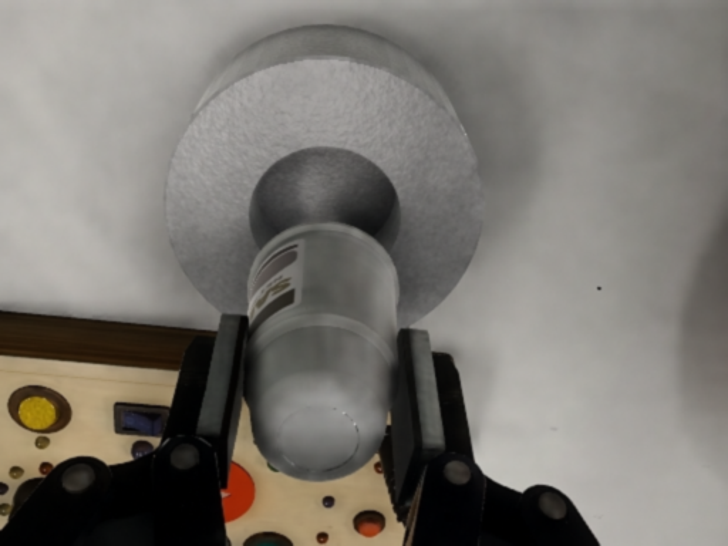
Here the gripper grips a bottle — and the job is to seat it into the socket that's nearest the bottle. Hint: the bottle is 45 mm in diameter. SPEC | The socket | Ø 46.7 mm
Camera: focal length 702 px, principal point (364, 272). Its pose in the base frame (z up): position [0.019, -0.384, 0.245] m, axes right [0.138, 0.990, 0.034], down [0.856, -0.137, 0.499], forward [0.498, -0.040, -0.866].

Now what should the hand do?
Tilt the bottle's tail end 5° away from the camera, pivoting on its leading end. Shift the bottle 16 mm toward the camera. Then guide it straight in.
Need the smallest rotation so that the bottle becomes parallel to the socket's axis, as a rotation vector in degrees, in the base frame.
[1, 5, 0]
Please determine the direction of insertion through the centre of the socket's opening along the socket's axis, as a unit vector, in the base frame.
[0.00, 0.00, -1.00]
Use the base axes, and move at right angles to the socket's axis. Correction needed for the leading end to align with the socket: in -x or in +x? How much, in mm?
16 mm -x
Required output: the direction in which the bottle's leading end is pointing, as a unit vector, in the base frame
[0.08, -0.03, -1.00]
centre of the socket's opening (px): (325, 218)
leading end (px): (323, 290)
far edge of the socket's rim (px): (323, 283)
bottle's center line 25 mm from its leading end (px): (323, 332)
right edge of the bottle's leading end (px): (398, 292)
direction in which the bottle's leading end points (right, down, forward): [-0.05, -0.42, 0.90]
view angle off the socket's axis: 26°
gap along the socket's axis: 16 mm
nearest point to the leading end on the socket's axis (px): (324, 242)
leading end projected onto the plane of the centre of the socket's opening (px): (324, 264)
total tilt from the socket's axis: 5°
